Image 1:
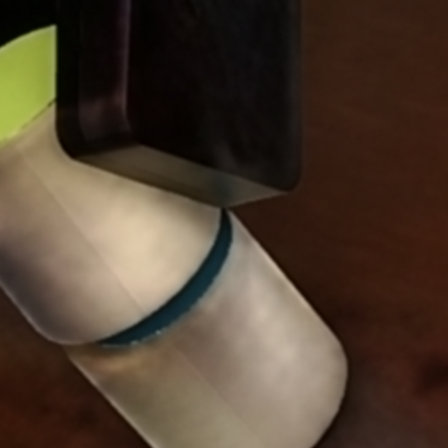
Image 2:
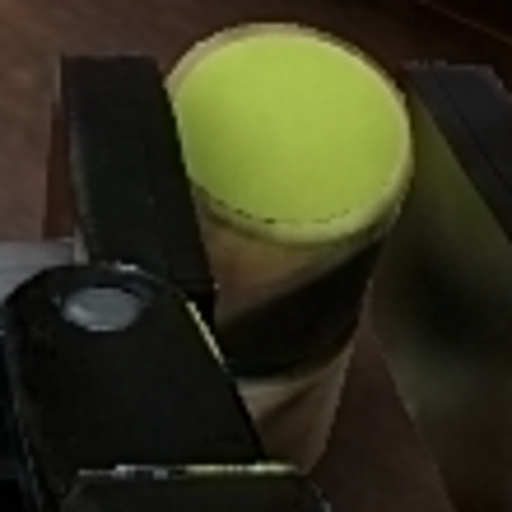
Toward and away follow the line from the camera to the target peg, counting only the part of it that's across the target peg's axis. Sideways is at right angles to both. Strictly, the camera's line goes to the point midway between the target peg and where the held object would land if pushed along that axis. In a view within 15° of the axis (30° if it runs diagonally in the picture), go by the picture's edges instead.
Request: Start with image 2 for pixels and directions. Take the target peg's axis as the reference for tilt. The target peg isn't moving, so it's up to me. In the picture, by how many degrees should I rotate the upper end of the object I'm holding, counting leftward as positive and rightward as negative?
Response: 3°
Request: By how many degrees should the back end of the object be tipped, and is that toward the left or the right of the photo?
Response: 3°, toward the left.
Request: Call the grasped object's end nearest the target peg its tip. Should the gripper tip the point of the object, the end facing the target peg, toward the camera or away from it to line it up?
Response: Toward the camera
